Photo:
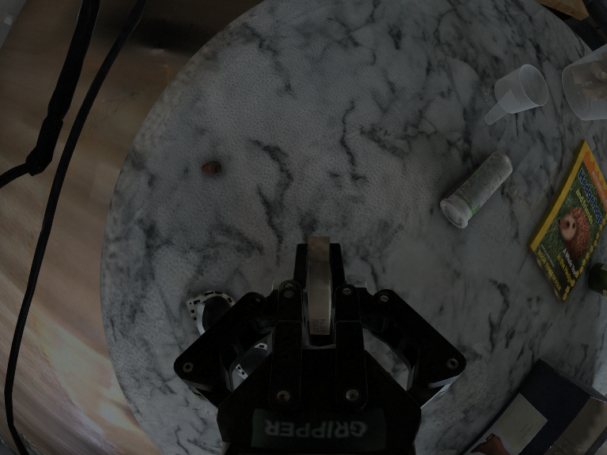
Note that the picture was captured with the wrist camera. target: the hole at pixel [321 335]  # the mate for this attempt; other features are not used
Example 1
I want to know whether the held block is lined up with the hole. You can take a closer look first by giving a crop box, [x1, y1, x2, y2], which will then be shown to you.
[240, 210, 410, 380]
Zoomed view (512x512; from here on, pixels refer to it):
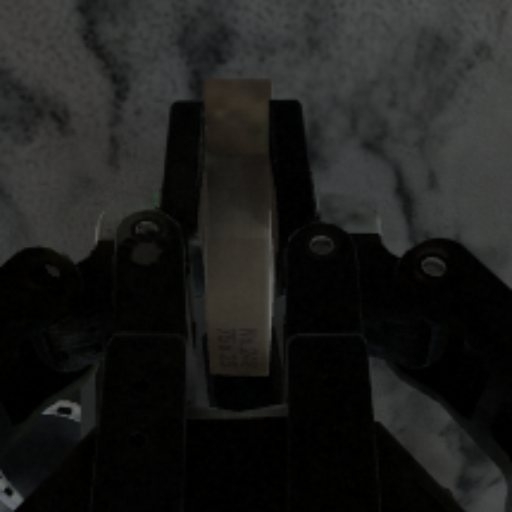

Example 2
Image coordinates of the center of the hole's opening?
(245,378)

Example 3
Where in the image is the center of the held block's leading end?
(242,337)

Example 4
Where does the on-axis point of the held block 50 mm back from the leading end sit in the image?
(230,204)

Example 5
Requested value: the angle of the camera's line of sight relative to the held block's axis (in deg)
36°

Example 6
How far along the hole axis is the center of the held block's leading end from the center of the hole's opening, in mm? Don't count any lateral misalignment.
3.5 mm

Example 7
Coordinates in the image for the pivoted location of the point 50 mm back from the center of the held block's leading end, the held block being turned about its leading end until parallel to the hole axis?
(232,207)

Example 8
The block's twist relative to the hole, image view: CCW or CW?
CW

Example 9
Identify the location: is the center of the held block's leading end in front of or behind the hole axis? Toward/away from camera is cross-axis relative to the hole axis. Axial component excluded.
behind

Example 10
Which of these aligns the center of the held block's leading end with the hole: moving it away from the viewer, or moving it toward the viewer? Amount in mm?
toward, 10.7 mm

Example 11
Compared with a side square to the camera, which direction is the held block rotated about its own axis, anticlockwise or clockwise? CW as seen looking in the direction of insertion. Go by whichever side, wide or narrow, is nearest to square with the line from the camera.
clockwise

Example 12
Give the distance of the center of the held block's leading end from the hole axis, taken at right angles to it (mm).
10.7 mm
